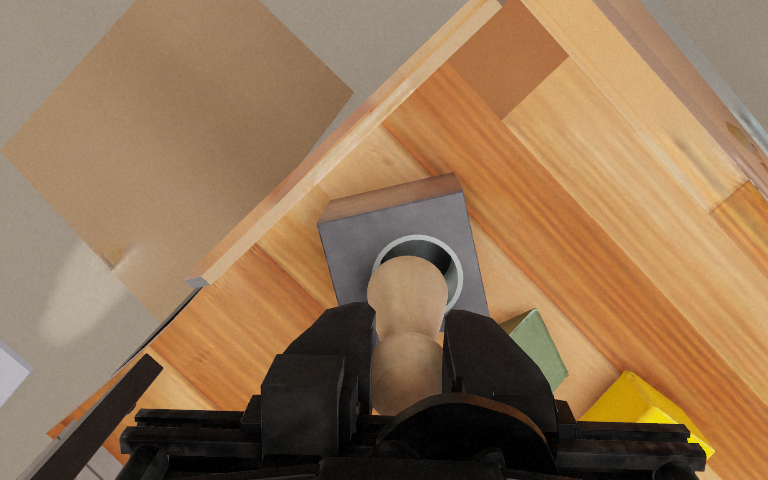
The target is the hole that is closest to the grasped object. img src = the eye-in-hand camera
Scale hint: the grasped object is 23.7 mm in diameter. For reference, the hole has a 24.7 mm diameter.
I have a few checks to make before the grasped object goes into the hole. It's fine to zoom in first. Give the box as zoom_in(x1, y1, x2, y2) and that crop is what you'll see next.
zoom_in(240, 150, 520, 430)
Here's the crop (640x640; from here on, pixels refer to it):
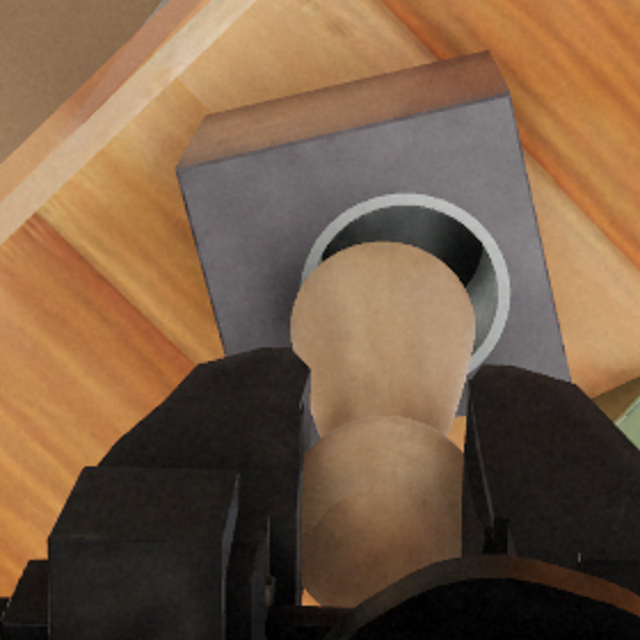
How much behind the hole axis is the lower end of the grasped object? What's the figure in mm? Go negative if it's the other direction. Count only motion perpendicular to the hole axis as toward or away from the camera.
2.3
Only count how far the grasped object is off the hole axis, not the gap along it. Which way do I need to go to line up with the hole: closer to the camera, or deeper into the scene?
Closer to the camera.
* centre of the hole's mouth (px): (405,295)
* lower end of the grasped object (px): (382,328)
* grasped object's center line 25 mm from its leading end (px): (383,409)
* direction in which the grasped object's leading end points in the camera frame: [0.03, -0.29, 0.96]
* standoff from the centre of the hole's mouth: 6.7 mm
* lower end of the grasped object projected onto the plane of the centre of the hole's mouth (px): (382,312)
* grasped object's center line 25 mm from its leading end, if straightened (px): (383,399)
